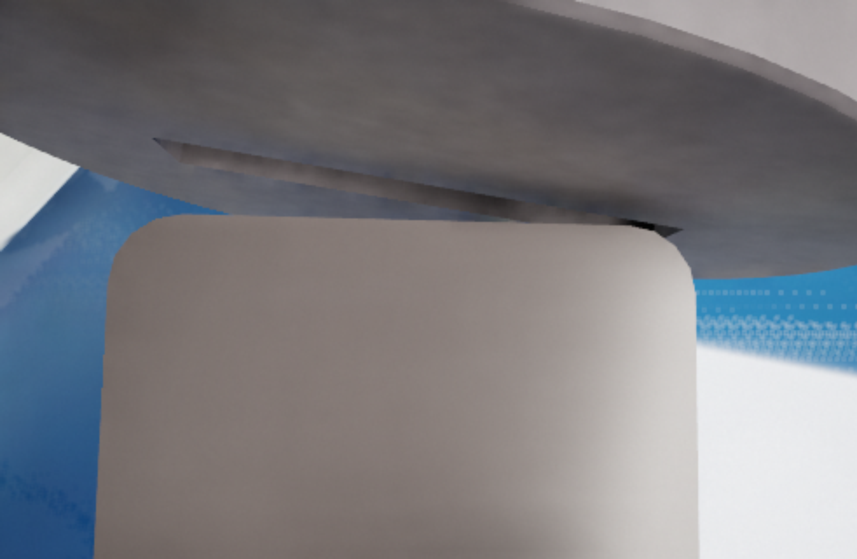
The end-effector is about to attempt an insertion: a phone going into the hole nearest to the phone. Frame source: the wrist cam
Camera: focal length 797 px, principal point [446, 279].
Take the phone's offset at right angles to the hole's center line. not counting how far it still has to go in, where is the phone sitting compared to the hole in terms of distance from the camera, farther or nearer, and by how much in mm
nearer, 15 mm
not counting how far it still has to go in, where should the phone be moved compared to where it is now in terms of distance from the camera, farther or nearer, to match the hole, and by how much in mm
farther, 15 mm
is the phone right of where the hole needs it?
no
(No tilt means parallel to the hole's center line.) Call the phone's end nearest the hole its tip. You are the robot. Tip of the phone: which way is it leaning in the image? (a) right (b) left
b
